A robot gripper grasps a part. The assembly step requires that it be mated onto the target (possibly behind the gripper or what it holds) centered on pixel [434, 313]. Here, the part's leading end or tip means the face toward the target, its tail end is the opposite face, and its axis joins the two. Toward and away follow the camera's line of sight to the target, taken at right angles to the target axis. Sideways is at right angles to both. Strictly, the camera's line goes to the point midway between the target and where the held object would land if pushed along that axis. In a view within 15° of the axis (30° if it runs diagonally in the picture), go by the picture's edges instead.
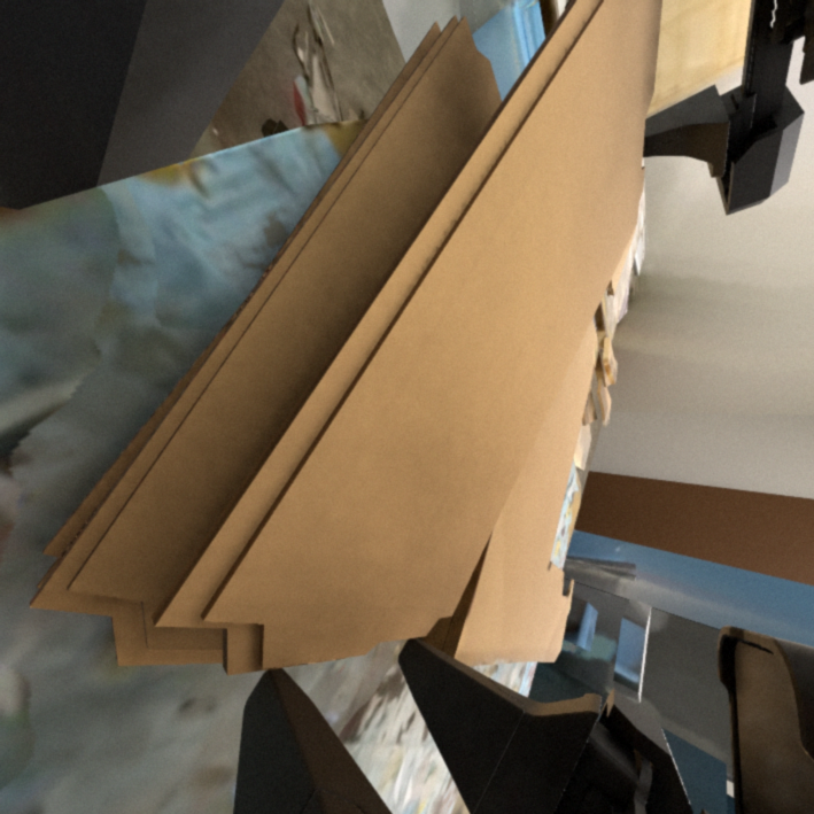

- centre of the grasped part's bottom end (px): [527, 299]
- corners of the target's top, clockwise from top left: [473, 2], [540, 226], [393, 646], [19, 655]
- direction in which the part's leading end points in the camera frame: [-0.77, -0.28, 0.57]
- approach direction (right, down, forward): [-0.79, -0.08, 0.61]
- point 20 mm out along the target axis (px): [468, 306]
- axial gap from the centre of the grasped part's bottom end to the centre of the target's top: 45 mm
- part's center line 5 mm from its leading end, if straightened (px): [538, 297]
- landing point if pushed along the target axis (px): [445, 317]

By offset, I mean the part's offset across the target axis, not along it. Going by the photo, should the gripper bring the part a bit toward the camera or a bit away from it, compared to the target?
A bit toward the camera, 8 mm.

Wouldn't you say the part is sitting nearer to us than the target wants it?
No

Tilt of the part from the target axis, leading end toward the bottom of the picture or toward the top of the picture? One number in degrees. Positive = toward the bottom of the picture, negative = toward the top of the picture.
-11

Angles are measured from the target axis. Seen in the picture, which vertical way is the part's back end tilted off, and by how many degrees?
Down, 11°

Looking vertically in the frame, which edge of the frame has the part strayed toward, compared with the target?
The bottom edge
